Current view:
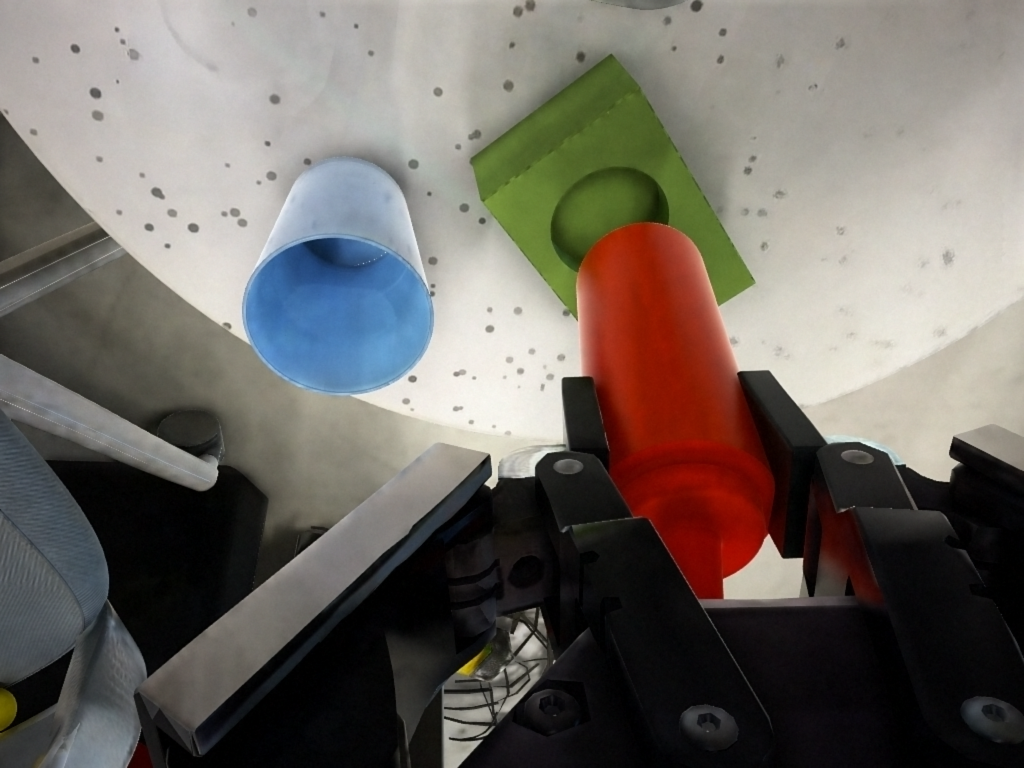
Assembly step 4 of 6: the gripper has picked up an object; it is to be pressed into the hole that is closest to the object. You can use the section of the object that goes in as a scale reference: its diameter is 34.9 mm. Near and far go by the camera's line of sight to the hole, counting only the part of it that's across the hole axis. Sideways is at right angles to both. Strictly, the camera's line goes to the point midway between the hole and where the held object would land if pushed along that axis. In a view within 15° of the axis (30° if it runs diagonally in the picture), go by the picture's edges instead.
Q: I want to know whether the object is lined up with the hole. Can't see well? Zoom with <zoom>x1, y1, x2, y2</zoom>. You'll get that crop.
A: <zoom>420, 60, 980, 620</zoom>
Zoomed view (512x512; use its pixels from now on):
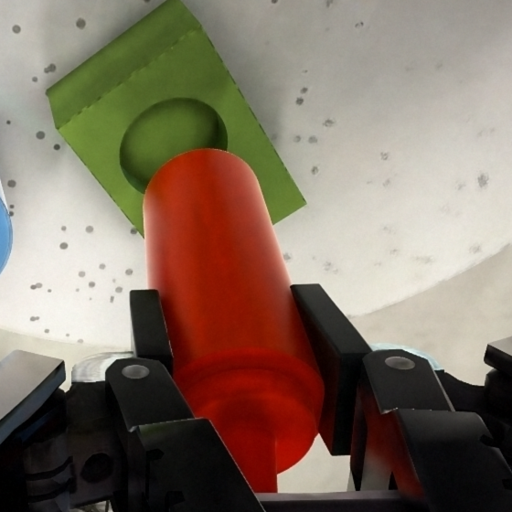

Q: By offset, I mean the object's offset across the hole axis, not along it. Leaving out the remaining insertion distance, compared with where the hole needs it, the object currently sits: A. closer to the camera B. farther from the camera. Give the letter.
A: B

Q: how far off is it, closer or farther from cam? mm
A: farther, 2.9 mm

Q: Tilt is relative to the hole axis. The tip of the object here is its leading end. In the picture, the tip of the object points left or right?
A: right

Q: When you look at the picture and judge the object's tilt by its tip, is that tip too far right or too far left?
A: The tip is too far right.

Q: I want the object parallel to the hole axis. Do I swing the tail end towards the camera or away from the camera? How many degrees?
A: Away, 4.2°

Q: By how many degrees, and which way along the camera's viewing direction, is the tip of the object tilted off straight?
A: 4.2° away from the camera

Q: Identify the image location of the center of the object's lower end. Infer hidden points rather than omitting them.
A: (200, 200)

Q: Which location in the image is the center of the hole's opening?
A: (173, 150)

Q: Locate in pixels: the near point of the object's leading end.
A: (176, 153)

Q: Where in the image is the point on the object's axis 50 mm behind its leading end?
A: (232, 298)

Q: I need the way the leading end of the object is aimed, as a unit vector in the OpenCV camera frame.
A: [-0.02, -0.57, 0.82]

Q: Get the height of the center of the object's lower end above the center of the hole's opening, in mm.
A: 29.2 mm

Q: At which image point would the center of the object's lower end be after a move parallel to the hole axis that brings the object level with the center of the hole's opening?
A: (177, 157)

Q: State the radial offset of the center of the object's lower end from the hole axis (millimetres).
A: 2.9 mm
